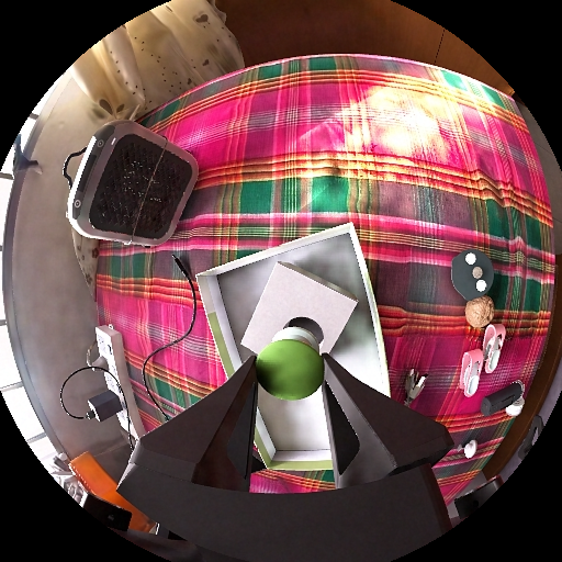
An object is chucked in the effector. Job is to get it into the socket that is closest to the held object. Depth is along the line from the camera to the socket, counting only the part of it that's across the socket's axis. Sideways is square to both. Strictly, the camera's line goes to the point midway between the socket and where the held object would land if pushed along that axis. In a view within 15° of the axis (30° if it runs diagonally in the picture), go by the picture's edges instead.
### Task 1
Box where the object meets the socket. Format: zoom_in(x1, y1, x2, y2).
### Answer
zoom_in(260, 270, 370, 380)
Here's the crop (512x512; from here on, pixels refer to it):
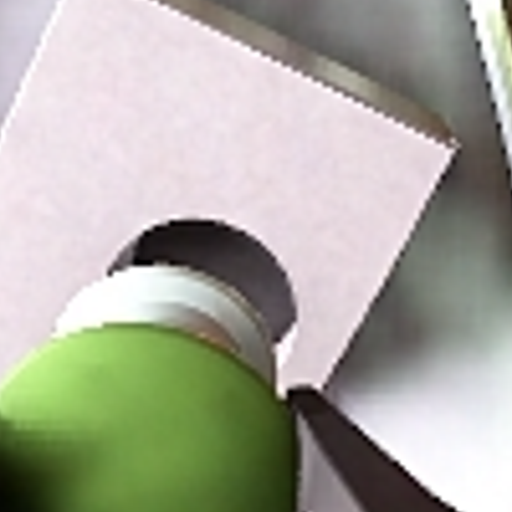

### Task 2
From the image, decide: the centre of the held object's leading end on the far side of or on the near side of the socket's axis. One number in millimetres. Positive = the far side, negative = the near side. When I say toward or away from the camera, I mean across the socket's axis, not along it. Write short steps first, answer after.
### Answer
Leading end at (162, 371), socket at (196, 314)
Gap along the axis ≈ 31.5 mm
Pushed straight in, it lands at (204, 303)
Its miss has a component of 13.2 px to the near side
Scale that way ≈ 5.63 px/mm
Offset = 13.2 / 5.63 = 2.3 mm
Answer: -2.3

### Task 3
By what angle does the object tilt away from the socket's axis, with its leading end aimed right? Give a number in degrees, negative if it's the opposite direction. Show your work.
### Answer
Leading end at (162, 371)
30 mm back along its center line: (136, 477)
If it were straight, that would be at (99, 470)
The difference has a component of 34.7 px right
At about 9.31 px/mm, that's 34.7 / 9.31 = 3.7 mm
Its tail end leans asin(3.7 / 30) = 7° that way, so its leading end points left
Answer: -7

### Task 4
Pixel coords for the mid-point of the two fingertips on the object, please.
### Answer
(135, 433)

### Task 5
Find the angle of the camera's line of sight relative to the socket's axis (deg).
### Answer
21°

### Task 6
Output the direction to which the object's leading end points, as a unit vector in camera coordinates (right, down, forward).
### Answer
[0.15, -0.07, 0.99]

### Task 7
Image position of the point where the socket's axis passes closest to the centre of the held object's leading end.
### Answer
(153, 384)
